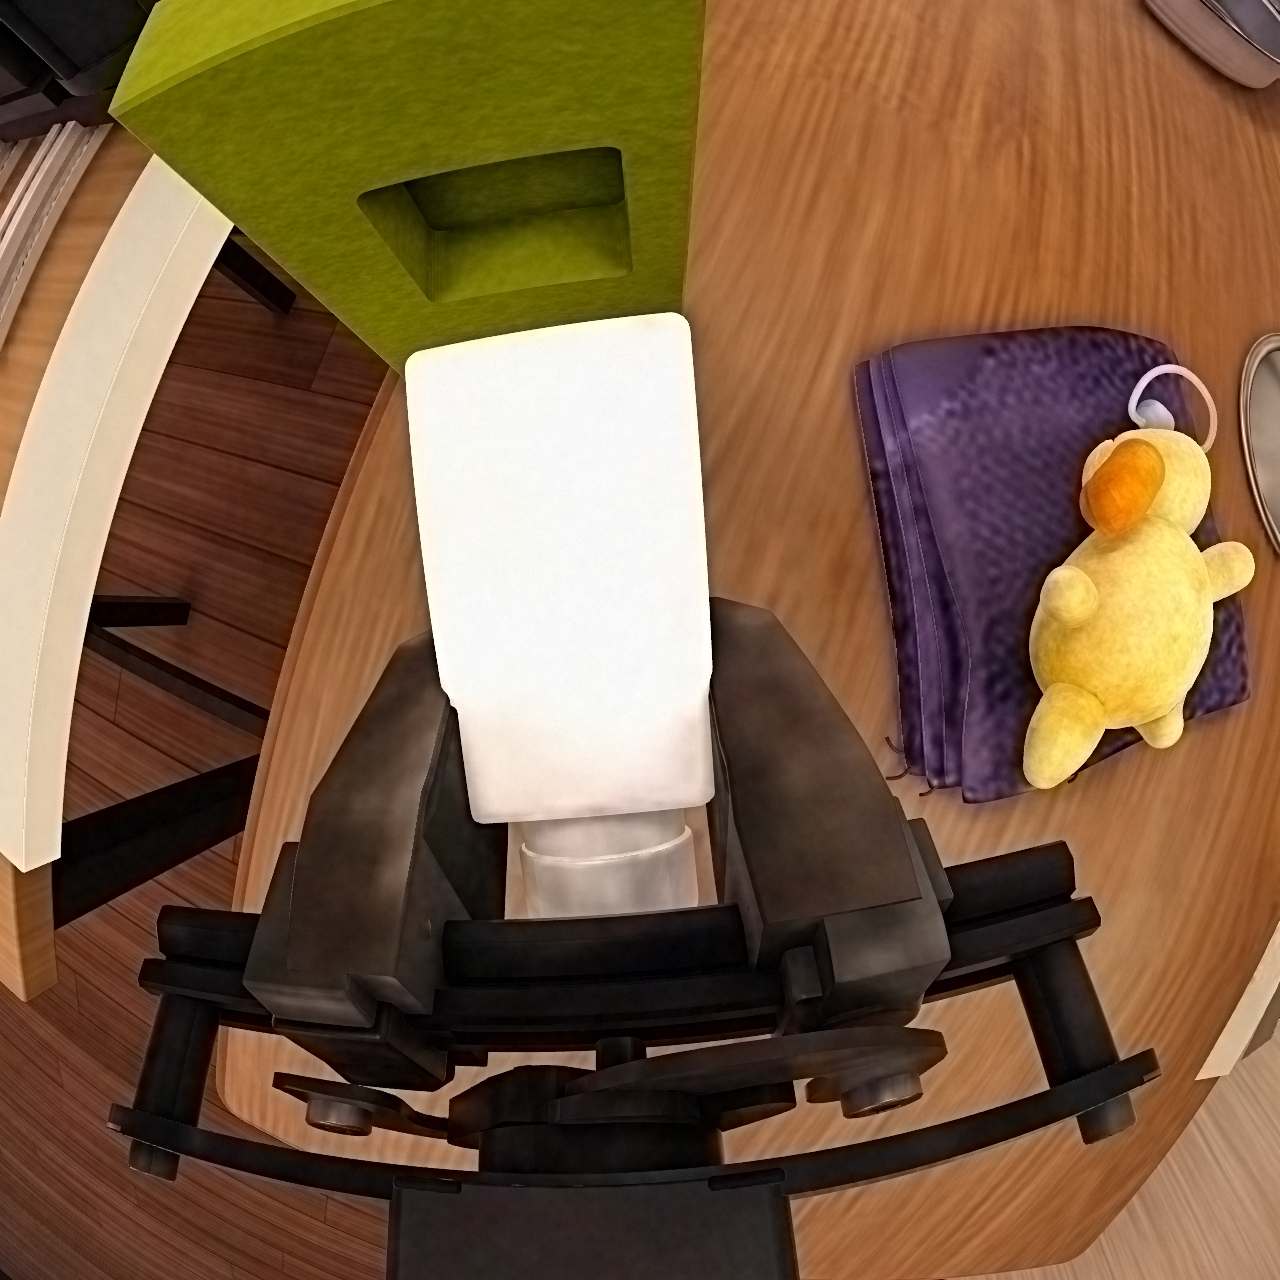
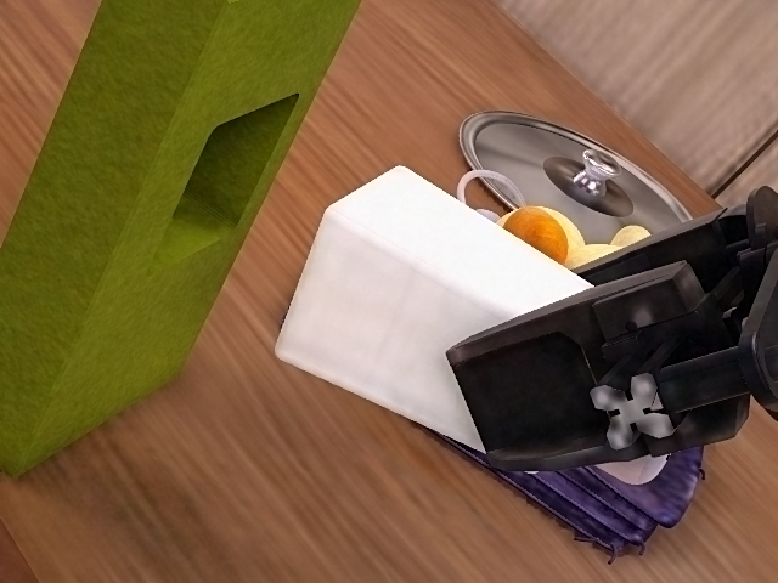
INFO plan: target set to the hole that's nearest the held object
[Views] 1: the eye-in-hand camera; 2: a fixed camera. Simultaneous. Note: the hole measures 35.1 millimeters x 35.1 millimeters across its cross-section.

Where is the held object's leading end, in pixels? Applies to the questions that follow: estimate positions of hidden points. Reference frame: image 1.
[561, 385]
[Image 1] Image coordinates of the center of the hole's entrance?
[509, 234]
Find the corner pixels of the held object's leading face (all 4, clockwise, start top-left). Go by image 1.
[400, 349], [687, 304], [682, 418], [476, 445]
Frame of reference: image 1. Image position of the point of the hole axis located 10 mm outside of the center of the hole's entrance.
[511, 291]
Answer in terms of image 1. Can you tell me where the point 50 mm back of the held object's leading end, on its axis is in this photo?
[596, 756]
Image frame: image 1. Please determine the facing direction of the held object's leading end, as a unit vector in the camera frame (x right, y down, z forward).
[-0.10, -0.99, 0.08]
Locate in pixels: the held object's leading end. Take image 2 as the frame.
[335, 256]
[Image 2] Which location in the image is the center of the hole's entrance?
[224, 183]
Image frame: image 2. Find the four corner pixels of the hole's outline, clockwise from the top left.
[213, 127], [302, 90], [233, 232], [142, 280]
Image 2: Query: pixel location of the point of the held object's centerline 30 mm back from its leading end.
[469, 329]
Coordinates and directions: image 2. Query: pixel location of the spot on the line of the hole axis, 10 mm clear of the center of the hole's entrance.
[265, 211]
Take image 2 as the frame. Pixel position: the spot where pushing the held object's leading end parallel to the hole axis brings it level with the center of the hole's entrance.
[234, 186]
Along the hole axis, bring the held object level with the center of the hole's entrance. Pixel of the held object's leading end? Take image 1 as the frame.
[552, 237]
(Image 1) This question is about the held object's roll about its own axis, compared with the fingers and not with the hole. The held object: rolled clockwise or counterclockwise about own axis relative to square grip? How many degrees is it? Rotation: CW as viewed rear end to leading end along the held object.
counterclockwise, 2 deg
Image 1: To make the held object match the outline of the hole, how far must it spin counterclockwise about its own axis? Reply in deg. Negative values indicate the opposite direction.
0
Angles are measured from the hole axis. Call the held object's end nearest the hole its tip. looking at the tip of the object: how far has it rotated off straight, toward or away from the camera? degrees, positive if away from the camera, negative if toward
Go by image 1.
+6°
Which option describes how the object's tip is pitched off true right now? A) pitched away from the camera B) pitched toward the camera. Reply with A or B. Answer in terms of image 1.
A
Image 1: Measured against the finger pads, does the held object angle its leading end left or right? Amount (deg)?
left, 1 deg
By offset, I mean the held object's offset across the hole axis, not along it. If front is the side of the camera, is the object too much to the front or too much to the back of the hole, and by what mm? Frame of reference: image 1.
Too much to the back, 2 mm.
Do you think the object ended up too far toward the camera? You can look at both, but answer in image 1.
No
